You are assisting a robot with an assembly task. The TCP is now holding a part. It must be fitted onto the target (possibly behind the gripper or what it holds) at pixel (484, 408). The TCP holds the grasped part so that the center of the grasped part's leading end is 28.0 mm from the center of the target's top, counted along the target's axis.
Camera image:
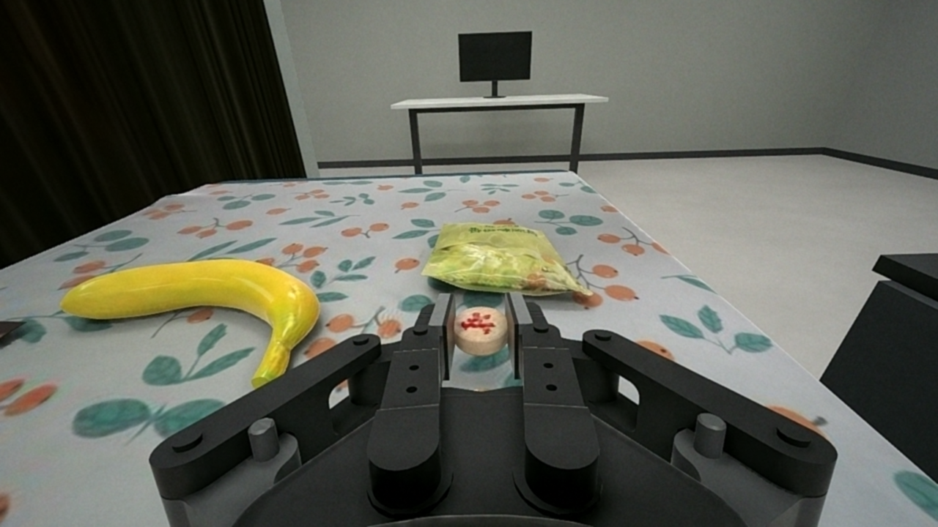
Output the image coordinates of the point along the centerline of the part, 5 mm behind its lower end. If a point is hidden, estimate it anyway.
(480, 329)

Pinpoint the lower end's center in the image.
(481, 338)

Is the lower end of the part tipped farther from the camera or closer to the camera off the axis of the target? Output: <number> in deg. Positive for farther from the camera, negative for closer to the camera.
-1

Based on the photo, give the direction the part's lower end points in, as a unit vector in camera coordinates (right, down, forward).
[0.04, 0.89, 0.46]

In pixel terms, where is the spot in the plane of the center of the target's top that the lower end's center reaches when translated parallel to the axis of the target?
(481, 383)

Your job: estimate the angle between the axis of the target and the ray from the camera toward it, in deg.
40

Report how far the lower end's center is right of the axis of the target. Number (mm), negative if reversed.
-0.8

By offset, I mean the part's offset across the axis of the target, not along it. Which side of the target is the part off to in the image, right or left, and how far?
Left, 0.8 mm

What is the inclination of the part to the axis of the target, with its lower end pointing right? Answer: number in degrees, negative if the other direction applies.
1

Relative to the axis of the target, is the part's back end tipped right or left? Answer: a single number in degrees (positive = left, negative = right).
1

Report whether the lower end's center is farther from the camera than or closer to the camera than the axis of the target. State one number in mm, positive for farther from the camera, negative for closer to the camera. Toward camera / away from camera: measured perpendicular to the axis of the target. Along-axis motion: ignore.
14.6

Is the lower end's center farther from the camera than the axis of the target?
yes
